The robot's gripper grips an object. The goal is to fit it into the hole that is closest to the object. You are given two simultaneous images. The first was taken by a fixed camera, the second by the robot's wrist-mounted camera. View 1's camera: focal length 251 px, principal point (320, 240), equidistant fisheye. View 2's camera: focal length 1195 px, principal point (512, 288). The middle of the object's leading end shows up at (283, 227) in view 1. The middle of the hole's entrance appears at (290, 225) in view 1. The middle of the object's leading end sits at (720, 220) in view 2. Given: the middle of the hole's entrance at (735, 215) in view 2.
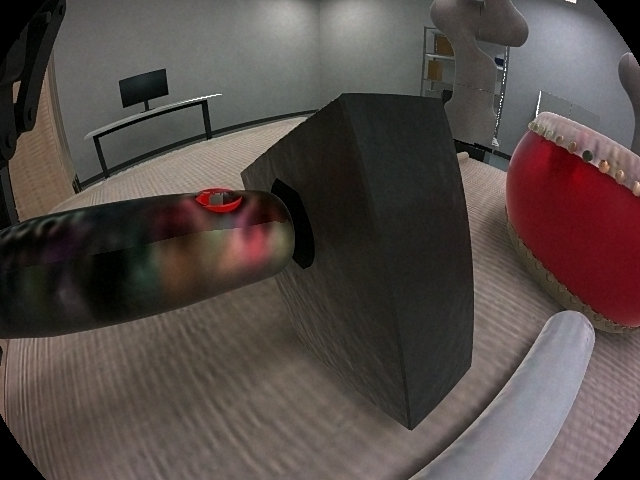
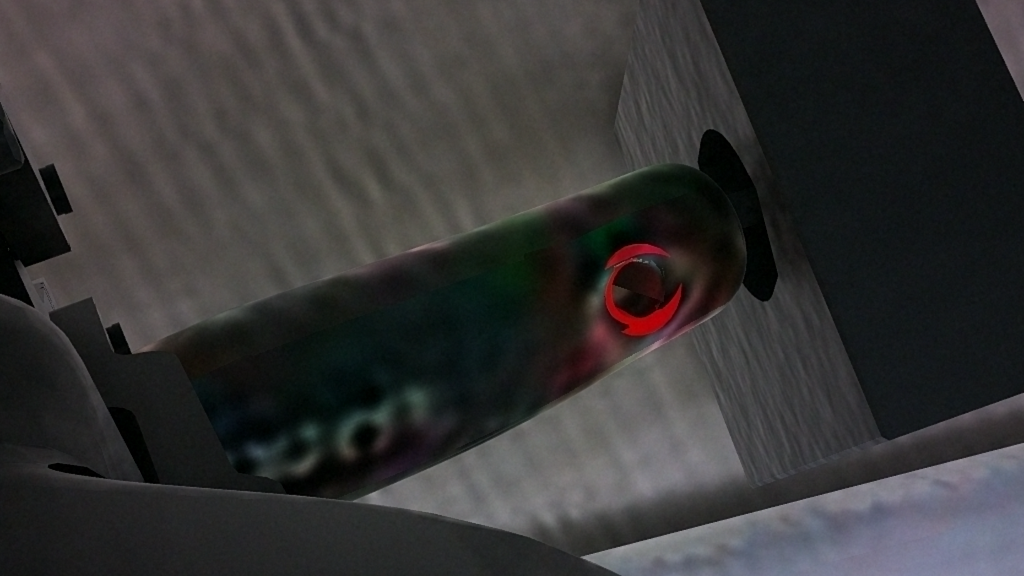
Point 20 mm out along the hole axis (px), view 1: (231, 247)
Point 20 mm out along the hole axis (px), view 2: (614, 255)
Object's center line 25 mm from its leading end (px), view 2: (580, 285)
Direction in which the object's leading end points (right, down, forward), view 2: [0.89, -0.40, 0.22]
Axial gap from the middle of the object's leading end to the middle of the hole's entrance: 3 mm
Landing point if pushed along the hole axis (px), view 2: (735, 215)
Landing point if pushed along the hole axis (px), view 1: (290, 224)
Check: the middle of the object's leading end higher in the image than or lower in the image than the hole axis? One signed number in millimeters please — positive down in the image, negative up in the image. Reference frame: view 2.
0
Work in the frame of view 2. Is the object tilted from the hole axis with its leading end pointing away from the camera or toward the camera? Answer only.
Away
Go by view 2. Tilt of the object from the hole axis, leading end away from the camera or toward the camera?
Away
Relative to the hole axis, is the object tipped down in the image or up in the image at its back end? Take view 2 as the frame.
Down
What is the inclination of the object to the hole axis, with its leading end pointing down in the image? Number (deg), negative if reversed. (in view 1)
+7
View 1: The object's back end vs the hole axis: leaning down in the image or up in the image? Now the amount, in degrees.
Up, 7°
